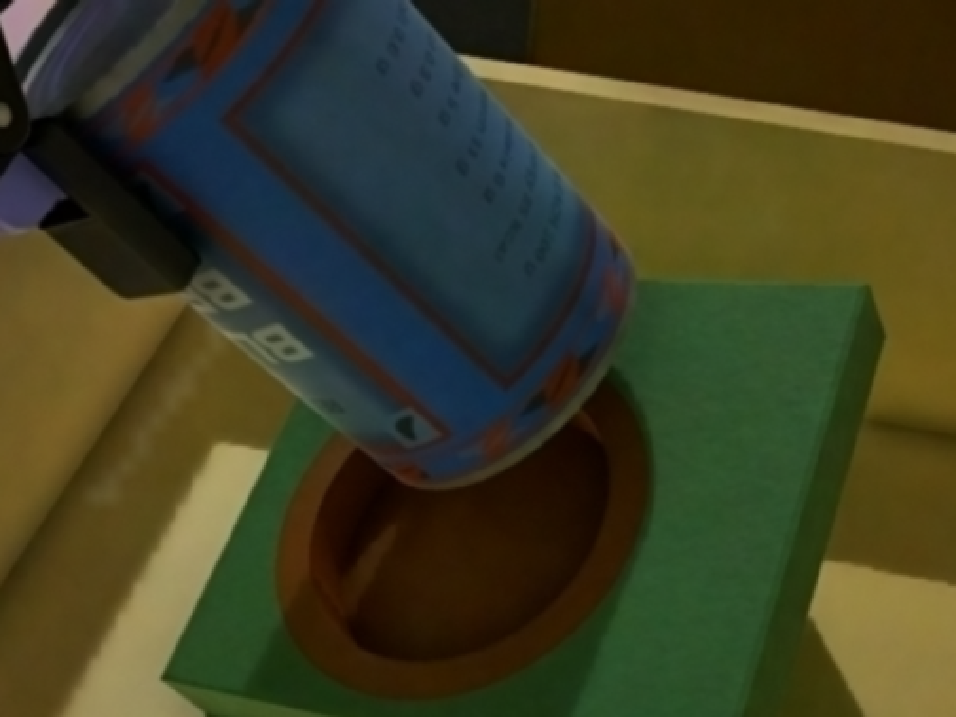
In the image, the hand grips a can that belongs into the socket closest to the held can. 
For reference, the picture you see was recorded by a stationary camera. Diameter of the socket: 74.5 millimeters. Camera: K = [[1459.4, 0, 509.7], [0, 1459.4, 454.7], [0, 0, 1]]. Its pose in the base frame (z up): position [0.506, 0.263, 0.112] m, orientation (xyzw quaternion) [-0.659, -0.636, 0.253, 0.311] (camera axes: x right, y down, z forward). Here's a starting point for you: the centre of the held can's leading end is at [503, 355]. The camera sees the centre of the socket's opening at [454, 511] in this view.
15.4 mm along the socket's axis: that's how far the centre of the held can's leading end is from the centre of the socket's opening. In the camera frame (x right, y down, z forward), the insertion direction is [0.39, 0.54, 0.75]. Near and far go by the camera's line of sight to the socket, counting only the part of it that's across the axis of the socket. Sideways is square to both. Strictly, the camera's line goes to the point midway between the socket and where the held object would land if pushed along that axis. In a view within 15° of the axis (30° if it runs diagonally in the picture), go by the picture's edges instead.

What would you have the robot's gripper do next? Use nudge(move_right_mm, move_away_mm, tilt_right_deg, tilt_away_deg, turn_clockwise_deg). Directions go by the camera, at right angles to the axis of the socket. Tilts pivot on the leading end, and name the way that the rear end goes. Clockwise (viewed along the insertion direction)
nudge(-30.0, -15.8, 10, -13, 0)
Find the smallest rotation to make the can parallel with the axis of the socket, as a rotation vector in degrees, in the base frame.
[-14, 7, 6]
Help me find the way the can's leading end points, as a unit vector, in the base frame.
[0.01, 0.66, -0.75]
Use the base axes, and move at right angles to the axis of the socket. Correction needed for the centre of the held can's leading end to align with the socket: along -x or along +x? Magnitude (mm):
25.3 mm +x
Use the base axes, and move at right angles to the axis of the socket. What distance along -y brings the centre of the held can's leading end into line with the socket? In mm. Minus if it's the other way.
18.0
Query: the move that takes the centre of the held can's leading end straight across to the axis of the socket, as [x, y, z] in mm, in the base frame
[25.3, -18.0, -13.7]
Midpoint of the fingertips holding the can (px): [293, 151]
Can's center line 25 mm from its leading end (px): [432, 286]
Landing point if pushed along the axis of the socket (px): [529, 394]
